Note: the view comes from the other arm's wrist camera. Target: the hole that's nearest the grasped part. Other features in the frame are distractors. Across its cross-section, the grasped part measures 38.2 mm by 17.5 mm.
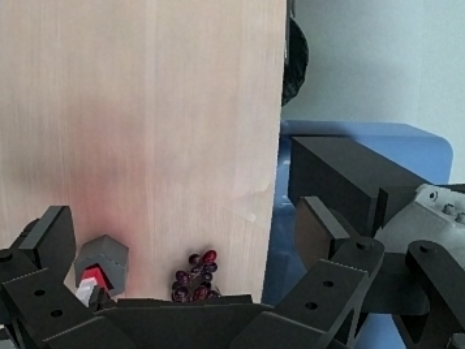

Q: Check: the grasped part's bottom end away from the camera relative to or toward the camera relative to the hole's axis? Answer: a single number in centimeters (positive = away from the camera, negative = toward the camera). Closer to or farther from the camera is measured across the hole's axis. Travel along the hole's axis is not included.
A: -0.29
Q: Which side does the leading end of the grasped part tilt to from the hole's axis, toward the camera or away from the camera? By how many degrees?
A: 3.1° away
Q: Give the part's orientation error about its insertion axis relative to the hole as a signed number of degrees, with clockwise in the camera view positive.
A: 8.1°
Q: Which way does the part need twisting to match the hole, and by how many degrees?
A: Counterclockwise, 8.1°
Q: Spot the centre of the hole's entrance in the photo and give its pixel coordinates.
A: (99, 278)
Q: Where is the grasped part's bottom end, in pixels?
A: (97, 283)
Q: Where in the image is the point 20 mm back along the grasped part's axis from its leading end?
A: (94, 291)
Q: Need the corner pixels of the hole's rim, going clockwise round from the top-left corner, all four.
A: (84, 268), (98, 262), (114, 288), (101, 293)
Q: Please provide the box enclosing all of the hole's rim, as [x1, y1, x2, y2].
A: [84, 262, 114, 293]
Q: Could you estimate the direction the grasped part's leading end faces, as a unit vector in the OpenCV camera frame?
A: [0.00, -0.20, 0.98]
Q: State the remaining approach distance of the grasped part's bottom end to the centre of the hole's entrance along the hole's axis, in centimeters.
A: Unclear from this far: about 0.00 to 2.70 cm. A closer look would help.
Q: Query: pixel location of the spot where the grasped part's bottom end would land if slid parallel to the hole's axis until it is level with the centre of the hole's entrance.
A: (99, 276)
